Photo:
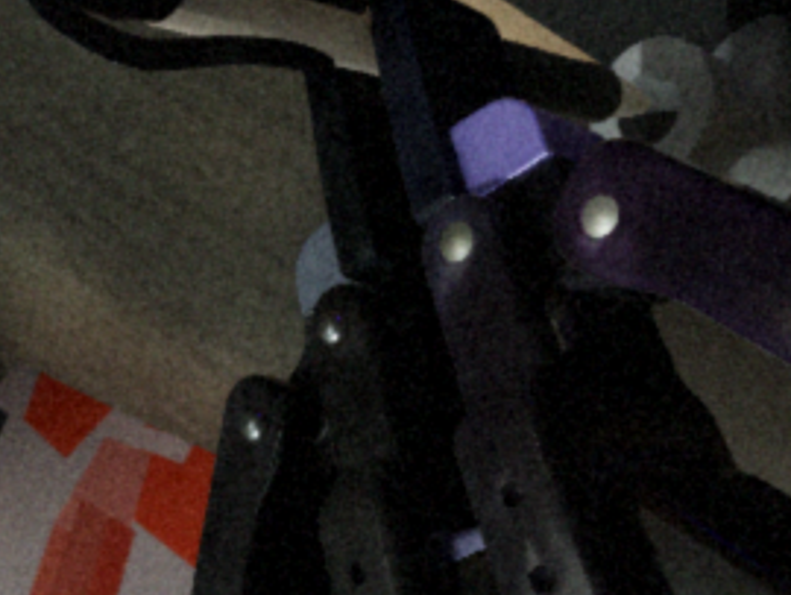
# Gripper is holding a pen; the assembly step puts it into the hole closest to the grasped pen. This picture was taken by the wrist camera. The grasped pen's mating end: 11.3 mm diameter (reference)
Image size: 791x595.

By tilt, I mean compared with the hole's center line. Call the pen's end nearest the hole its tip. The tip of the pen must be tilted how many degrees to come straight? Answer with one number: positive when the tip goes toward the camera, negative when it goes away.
+14°
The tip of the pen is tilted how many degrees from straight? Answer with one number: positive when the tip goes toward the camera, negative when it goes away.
-14°
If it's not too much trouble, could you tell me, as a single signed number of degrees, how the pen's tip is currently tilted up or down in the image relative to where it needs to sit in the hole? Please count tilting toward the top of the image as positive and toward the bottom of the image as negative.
+5°
